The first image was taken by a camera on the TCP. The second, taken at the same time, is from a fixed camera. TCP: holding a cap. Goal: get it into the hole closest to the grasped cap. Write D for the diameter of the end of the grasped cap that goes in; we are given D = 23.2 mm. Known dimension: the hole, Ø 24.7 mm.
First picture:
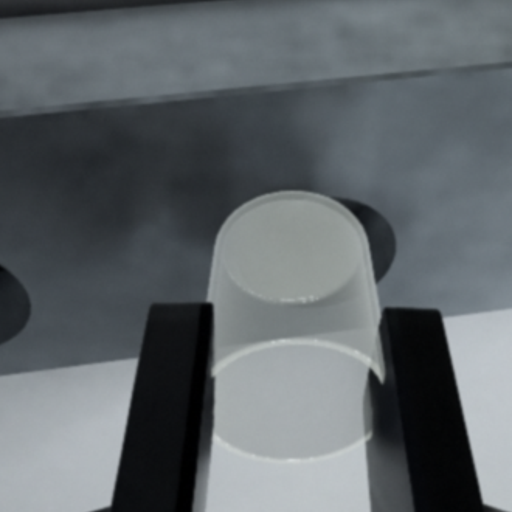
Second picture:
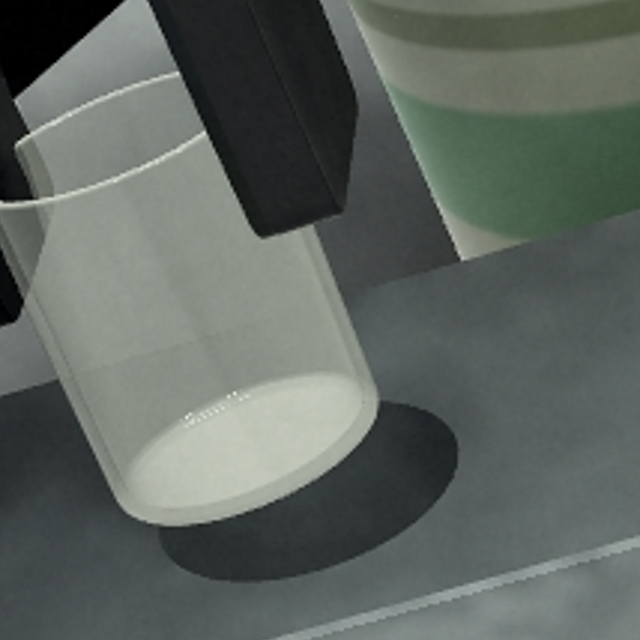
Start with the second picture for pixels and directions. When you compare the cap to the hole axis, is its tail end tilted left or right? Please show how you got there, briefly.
Leading end at (250, 453)
20 mm back along its center line: (157, 235)
If it were straight, that would be at (174, 239)
The difference has a component of 15.1 px left
At about 12.92 px/mm, that's 15.1 / 12.92 = 1.2 mm
Its tail end leans asin(1.2 / 20) = 3° that way, so its leading end points right
Answer: Left

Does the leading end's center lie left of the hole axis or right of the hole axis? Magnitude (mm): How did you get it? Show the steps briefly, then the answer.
Leading end at (250, 453), hole at (307, 487)
Gap along the axis ≈ 2.0 mm
Pushed straight in, it lands at (258, 473)
Its miss has a component of 41.6 px left
Scale that way ≈ 12.53 px/mm
Offset = 41.6 / 12.53 = 3.3 mm
Answer: Left, 3.3 mm

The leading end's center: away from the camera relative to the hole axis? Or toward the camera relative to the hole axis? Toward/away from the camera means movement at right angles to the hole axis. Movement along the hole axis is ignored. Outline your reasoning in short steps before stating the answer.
The second picture: leading end at (250, 453), hole at (307, 487)
The first picture: leading end at (292, 249), hole at (318, 256)
Let g be the gap along the axis, d the offset away from the second picture's camera, and s the offset to the right in the second picture
s ≈ -3.3 mm
In the second picture it looks 4.1 mm out along the axis: 0.87 g + 0.5 d = 4.1
In the first picture it looks -1.7 mm out along the axis: 0.73 g - 0.69 d - 0.05 s = -1.7
Solving: g = 2.0 mm, d = 4.8 mm
Answer: Away

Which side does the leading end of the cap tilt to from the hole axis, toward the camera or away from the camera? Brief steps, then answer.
If it were straight, the cap would be seen about 61° from end-on
It's seen about 67° from end-on
Its tail end leans 67 - 61 = 6° away from the camera, so its leading end points toward the camera
Answer: Toward
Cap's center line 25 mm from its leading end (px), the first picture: (294, 381)
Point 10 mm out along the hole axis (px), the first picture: (326, 305)
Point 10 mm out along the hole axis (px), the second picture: (270, 381)
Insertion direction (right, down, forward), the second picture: [0.29, 0.85, 0.44]
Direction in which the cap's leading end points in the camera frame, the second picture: [0.36, 0.87, 0.34]
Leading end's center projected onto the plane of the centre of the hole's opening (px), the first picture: (291, 240)
